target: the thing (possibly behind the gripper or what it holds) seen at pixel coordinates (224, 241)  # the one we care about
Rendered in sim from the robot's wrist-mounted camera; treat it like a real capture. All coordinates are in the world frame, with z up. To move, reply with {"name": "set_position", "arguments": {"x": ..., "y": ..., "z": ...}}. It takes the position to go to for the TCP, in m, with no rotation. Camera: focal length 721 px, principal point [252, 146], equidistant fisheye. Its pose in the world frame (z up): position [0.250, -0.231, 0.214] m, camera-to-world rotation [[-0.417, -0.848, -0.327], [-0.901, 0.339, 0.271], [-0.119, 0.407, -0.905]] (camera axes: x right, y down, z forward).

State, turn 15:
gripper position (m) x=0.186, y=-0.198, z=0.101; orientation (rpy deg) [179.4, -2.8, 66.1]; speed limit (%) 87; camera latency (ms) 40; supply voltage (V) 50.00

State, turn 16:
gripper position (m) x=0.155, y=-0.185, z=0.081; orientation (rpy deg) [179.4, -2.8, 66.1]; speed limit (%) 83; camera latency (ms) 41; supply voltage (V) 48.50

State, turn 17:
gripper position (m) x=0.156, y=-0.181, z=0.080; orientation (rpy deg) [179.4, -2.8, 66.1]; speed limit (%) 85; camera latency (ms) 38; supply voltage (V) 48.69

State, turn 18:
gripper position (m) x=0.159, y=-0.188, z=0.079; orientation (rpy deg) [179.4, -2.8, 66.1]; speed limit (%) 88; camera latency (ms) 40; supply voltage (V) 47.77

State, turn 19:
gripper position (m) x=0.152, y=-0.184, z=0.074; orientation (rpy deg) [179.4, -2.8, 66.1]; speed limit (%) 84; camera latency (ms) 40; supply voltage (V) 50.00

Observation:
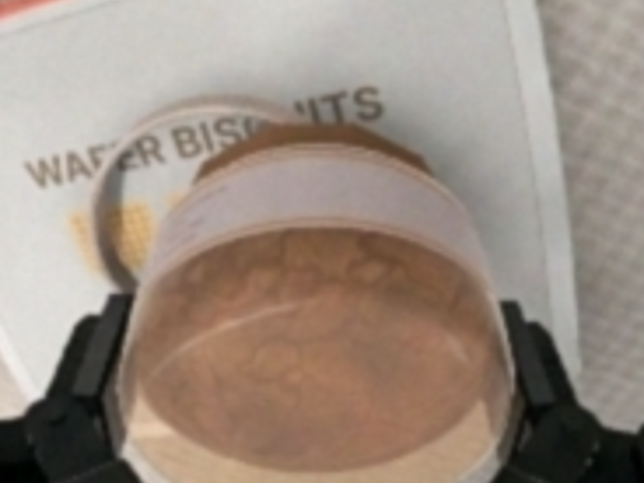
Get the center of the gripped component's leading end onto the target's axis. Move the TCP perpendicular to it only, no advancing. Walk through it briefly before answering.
Now at x=0.152, y=-0.184, z=0.074
Move by x=0.005, y=0.026, z=0.000
x: 0.152 + 0.005 = 0.157
y: -0.184 + 0.026 = -0.158
z: 0.074 + 0.000 = 0.074
So: {"name": "set_position", "arguments": {"x": 0.157, "y": -0.158, "z": 0.074}}
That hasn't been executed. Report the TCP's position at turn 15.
x=0.186, y=-0.198, z=0.101
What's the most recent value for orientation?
[179.4, -2.8, 66.1]
